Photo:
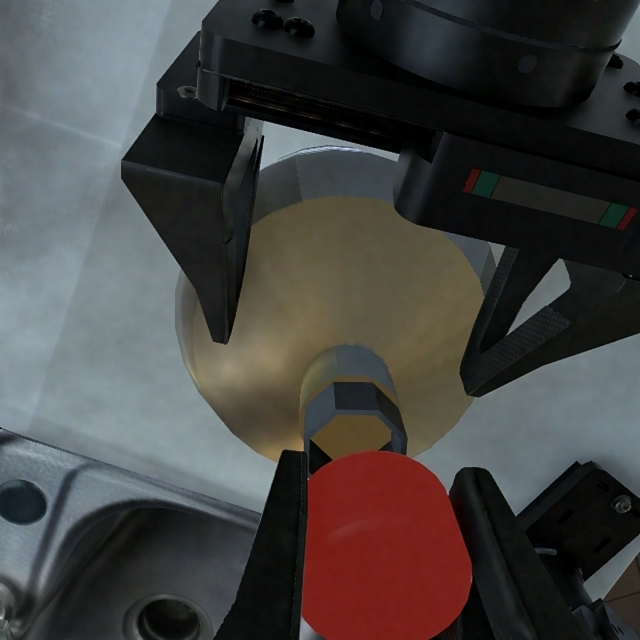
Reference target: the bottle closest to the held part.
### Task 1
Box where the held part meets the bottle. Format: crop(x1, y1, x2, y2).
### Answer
crop(210, 300, 550, 640)
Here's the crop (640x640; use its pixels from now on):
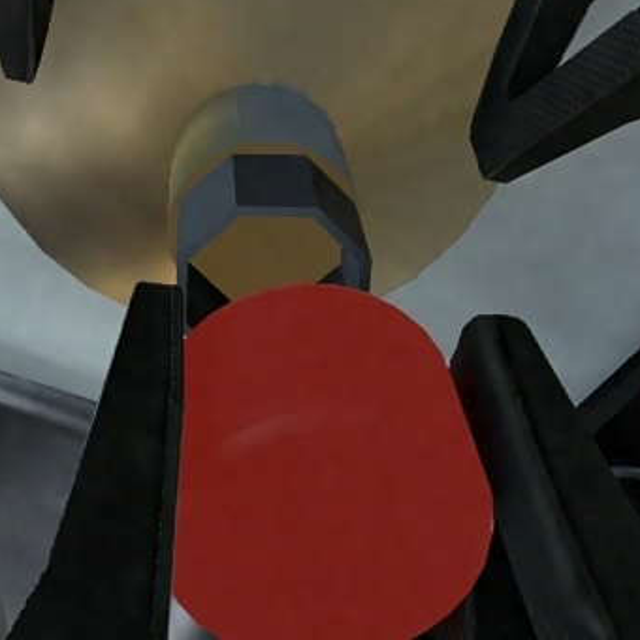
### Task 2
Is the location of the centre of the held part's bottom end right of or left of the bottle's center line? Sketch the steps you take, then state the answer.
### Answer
Leading end at (302, 398), bottle at (273, 294)
Gap along the axis ≈ 21.4 mm
Pushed straight on, it lands at (286, 293)
Its miss has a component of 13.9 px right
Scale that way ≈ 7.84 px/mm
Offset = 13.9 / 7.84 = 1.8 mm
Final answer: Right
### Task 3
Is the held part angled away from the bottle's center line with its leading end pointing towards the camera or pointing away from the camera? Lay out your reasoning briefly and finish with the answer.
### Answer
Leading end at (302, 398)
20 mm back along its center line: (325, 548)
If it were straight, that would be at (323, 536)
The difference has a component of 12.5 px away from the camera
At about 8.83 px/mm, that's 12.5 / 8.83 = 1.4 mm
Its back end leans asin(1.4 / 20) = 4° that way, so its leading end points towards the camera
Final answer: Towards
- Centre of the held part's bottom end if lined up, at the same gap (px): (286, 399)
